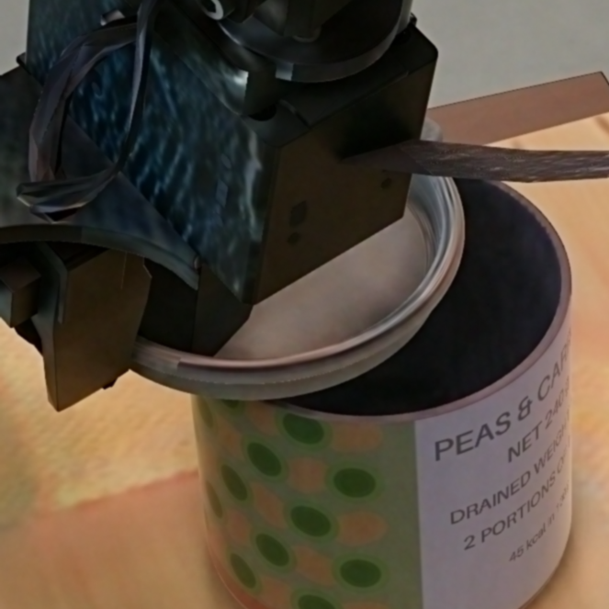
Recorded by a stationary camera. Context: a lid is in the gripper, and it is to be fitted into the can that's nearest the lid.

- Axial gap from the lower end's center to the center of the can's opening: 1.0 cm
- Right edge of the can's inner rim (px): (561,268)
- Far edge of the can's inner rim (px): (364,158)
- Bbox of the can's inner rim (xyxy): [192, 159, 560, 414]
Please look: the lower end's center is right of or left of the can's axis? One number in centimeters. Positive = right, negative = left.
-1.8
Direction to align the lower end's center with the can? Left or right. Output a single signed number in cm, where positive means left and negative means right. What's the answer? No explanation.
-1.8
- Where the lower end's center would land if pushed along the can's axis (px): (261,312)
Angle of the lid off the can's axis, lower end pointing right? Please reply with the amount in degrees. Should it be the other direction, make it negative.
-0.7
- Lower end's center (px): (258,267)
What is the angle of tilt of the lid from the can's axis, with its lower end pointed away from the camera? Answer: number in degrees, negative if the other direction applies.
+0.6
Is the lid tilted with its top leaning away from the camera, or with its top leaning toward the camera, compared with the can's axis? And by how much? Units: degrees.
Toward, 0.6°
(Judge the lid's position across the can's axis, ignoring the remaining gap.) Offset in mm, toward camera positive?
5 mm
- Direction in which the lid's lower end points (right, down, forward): [0.01, 0.72, 0.70]
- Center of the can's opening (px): (375,281)
